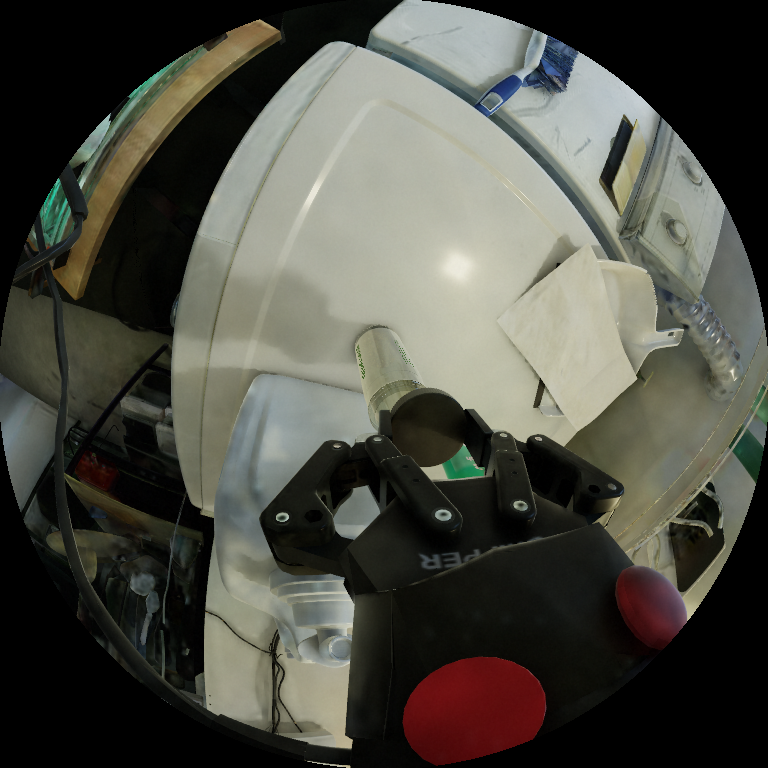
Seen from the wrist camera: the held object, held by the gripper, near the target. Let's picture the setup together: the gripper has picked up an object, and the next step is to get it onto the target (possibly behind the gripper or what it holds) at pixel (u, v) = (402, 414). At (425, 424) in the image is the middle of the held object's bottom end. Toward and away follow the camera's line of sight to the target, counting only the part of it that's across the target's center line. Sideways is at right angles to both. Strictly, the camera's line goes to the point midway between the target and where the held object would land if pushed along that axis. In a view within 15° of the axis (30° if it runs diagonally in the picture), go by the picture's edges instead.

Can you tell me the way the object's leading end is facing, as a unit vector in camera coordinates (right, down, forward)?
[-0.04, -0.22, 0.97]

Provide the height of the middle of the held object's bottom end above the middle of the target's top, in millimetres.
12.6 mm

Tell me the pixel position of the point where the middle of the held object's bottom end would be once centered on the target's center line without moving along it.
(407, 426)

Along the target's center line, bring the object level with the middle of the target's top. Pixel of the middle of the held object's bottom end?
(420, 412)

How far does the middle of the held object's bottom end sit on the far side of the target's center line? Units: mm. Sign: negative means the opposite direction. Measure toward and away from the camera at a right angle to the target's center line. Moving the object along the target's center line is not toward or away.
4.8

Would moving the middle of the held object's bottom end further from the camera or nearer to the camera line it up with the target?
Nearer

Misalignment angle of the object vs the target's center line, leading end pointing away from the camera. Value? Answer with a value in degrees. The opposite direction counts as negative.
23
